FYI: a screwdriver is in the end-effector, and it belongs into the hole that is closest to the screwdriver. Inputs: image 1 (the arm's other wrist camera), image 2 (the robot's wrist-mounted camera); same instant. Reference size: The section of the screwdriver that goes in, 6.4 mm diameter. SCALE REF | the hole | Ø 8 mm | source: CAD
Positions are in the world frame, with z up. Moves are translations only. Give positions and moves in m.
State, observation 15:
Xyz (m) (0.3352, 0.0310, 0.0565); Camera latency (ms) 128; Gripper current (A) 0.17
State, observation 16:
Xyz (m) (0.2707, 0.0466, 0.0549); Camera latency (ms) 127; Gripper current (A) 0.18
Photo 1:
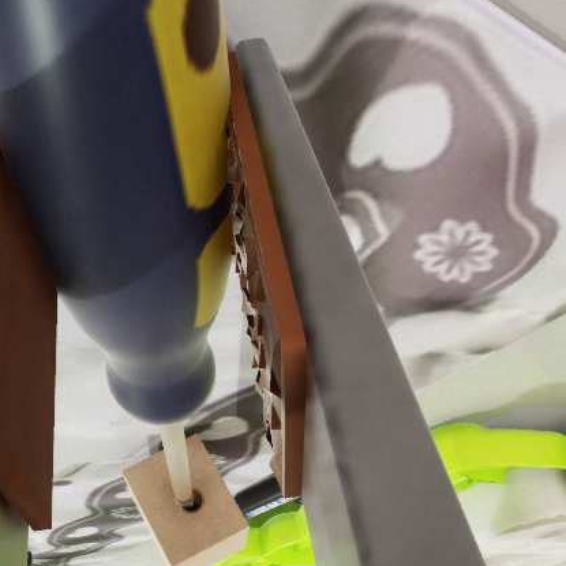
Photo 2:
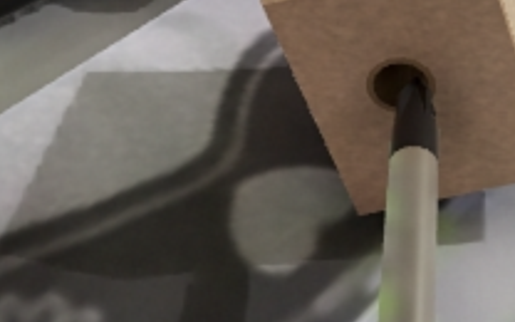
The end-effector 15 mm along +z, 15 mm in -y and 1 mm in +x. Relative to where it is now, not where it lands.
(0.0010, -0.0150, 0.0150)
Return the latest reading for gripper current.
0.18 A
